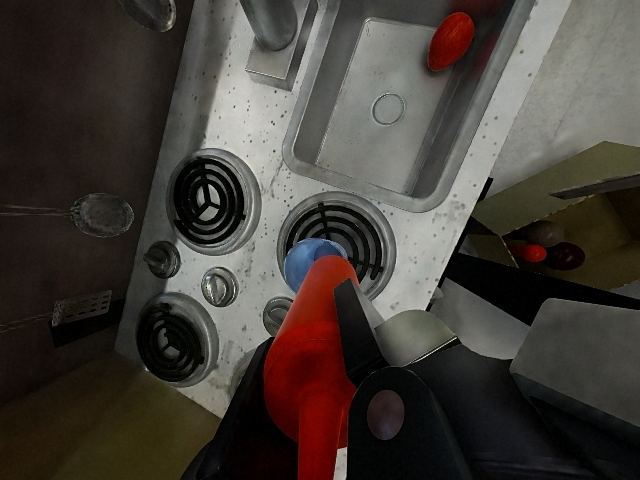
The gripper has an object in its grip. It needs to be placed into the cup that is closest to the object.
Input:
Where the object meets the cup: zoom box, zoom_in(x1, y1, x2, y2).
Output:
zoom_in(130, 160, 440, 470)
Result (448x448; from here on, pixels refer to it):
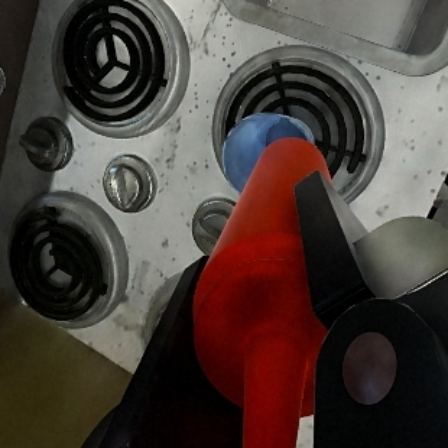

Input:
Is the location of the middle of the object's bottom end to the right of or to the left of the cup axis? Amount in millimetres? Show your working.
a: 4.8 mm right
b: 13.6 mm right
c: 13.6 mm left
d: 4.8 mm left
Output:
Leading end at (291, 170), cup at (266, 159)
Gap along the axis ≈ 5.5 mm
Pushed straight in, it lands at (293, 167)
Its miss has a component of 26.7 px to the right
Scale that way ≈ 1.96 px/mm
Offset = 26.7 / 1.96 = 13.6 mm
Answer: b

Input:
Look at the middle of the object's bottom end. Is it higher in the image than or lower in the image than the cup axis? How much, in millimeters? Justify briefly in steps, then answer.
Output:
Leading end at (291, 170), cup at (266, 159)
Gap along the axis ≈ 5.5 mm
Pushed straight in, it lands at (293, 167)
Its miss has a component of 6.7 px toward the bottom of the picture
Scale that way ≈ 1.97 px/mm
Offset = 6.7 / 1.97 = 3.4 mm
Answer: 3.4 mm lower

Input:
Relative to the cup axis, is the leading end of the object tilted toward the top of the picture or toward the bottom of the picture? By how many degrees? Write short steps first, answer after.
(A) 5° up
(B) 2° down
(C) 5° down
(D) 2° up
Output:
Leading end at (291, 170)
50 mm back along its center line: (286, 227)
If it were straight, that would be at (265, 213)
The difference has a component of 13.5 px toward the bottom of the picture
At about 3.23 px/mm, that's 13.5 / 3.23 = 4.2 mm
Its rear end leans asin(4.2 / 50) = 5° that way, so its leading end points toward the top of the picture
Answer: A
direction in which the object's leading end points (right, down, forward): [0.09, -0.15, 0.98]
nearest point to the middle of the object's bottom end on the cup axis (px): (263, 162)
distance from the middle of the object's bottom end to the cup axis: 14.0 mm
